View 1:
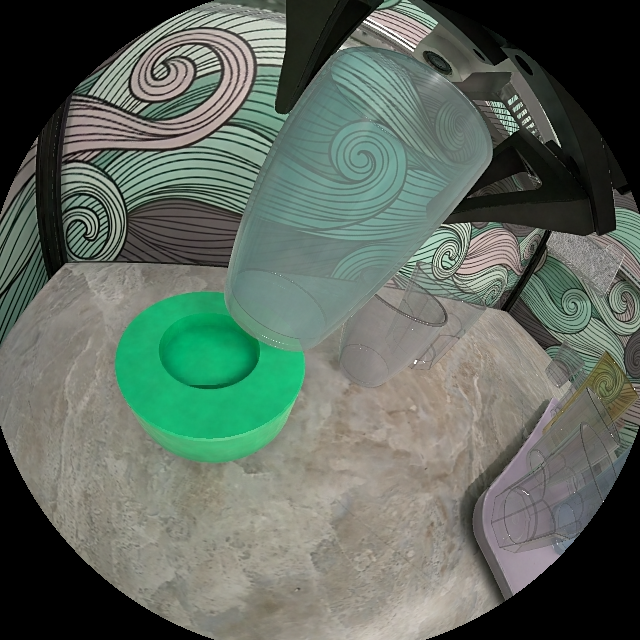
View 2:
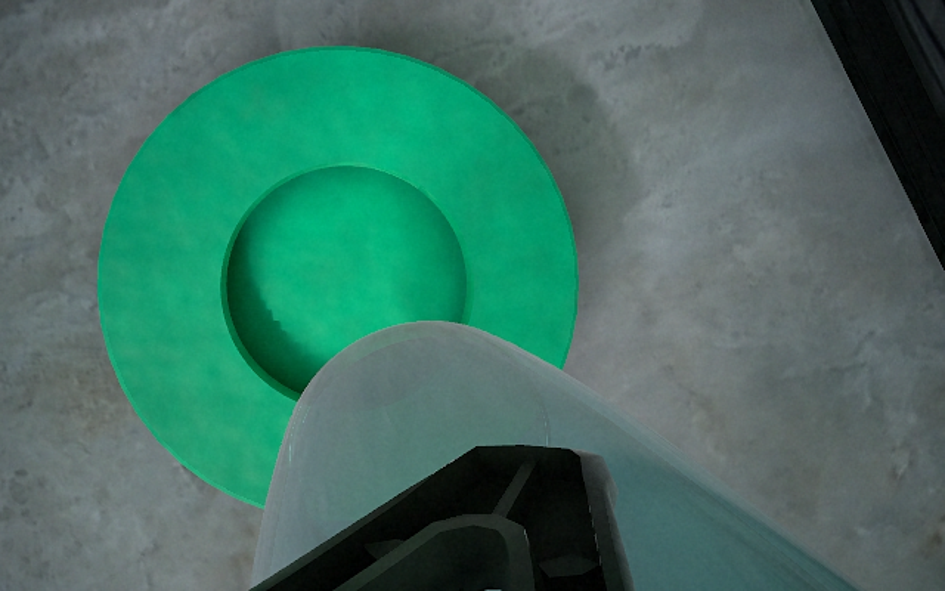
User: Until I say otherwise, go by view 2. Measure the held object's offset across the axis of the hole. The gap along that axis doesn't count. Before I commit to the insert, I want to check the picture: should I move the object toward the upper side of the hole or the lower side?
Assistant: Move it toward the upper side in the picture.

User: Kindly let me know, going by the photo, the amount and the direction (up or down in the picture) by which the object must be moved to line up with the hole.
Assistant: Up, 31.5 mm

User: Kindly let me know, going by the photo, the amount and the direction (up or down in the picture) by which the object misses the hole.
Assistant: Down, 31.5 mm

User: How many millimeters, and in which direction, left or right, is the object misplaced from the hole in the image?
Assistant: 13.5 mm, right

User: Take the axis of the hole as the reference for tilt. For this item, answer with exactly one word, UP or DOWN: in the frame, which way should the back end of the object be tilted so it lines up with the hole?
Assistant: UP

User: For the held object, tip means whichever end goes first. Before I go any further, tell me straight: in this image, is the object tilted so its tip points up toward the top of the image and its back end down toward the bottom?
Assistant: Yes

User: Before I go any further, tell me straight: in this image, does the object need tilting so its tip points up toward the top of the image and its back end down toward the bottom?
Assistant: No

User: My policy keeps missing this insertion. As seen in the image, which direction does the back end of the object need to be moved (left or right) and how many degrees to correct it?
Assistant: Left, 5 degrees

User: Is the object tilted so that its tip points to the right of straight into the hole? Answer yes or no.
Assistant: no
